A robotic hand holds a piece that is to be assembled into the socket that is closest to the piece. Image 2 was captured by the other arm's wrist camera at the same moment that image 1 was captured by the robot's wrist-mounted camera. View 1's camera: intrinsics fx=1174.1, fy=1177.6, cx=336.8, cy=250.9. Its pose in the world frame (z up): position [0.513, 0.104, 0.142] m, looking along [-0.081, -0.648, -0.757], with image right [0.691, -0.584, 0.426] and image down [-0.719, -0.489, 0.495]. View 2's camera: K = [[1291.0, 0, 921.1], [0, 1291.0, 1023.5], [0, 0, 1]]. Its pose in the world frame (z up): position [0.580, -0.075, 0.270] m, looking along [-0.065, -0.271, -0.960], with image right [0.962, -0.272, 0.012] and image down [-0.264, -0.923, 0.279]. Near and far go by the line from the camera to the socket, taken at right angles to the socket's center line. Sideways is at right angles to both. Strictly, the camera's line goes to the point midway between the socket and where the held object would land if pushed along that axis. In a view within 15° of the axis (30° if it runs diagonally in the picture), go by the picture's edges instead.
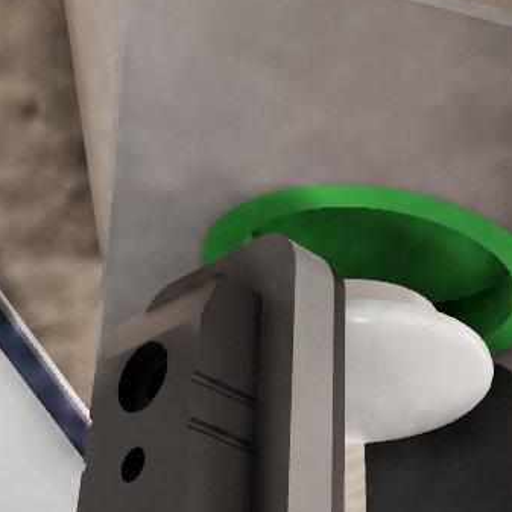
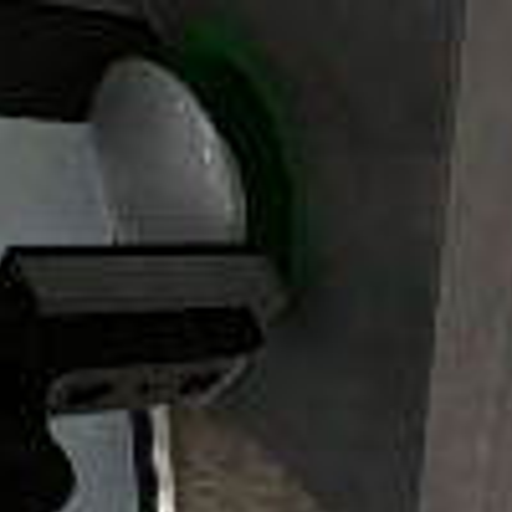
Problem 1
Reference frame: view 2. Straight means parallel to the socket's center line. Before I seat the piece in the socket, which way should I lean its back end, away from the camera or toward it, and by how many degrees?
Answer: Away from the camera, by 9 degrees.

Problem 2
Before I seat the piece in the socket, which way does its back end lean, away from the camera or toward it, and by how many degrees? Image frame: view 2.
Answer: Toward the camera, by 9 degrees.

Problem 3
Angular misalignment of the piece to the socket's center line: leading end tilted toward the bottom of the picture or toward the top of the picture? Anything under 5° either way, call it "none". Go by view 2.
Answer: none
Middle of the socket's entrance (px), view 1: (374, 286)
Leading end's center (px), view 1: (350, 326)
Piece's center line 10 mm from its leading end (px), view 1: (352, 410)
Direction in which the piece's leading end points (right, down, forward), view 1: [-0.01, -0.84, 0.55]
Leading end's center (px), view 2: (201, 187)
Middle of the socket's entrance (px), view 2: (237, 180)
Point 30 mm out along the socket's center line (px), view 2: (14, 168)
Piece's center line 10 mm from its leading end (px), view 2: (137, 183)
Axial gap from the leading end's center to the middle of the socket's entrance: 4.4 mm
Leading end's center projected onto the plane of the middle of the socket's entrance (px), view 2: (231, 188)
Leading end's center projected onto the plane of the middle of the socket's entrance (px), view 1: (356, 290)

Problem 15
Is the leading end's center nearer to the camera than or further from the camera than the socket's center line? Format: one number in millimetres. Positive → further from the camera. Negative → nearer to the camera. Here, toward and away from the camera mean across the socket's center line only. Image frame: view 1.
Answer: 1.6

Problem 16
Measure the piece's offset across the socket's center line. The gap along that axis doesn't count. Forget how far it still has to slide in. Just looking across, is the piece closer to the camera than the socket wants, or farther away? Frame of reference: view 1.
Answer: farther away

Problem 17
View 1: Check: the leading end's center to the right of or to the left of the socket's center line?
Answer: Left
